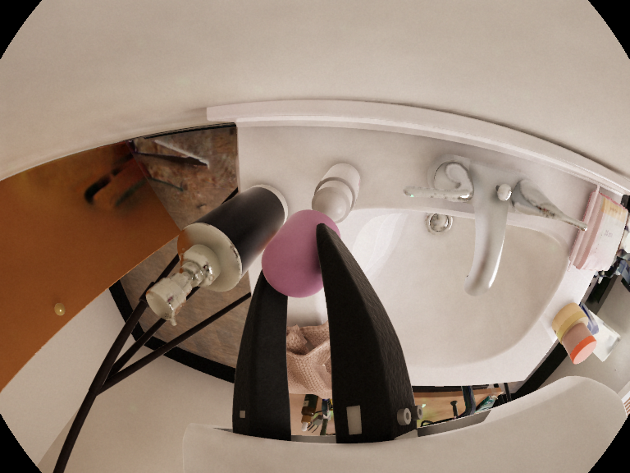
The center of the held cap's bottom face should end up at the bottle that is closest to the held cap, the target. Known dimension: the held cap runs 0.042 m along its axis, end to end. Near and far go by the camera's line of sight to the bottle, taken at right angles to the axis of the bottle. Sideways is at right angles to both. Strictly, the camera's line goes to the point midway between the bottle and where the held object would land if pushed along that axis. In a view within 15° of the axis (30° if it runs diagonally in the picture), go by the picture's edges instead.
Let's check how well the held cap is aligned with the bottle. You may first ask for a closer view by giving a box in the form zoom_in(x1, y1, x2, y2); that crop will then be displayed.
zoom_in(250, 170, 360, 280)
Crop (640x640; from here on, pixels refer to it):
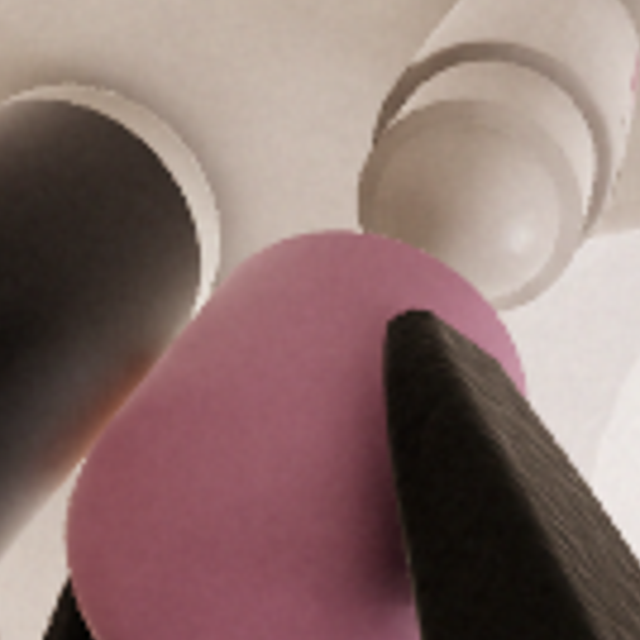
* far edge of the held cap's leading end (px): (298, 512)
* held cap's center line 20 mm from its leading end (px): (301, 489)
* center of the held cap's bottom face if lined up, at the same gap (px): (404, 344)
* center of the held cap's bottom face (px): (357, 389)
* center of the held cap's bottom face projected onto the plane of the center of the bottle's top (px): (415, 276)
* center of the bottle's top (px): (455, 237)
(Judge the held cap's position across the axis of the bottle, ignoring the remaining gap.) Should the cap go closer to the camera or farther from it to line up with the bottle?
Closer
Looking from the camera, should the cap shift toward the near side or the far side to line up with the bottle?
Near side
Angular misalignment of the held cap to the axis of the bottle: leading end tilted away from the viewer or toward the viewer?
toward
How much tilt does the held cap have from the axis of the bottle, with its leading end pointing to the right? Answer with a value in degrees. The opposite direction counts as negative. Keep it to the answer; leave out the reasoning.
1
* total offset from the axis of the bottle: 8 mm
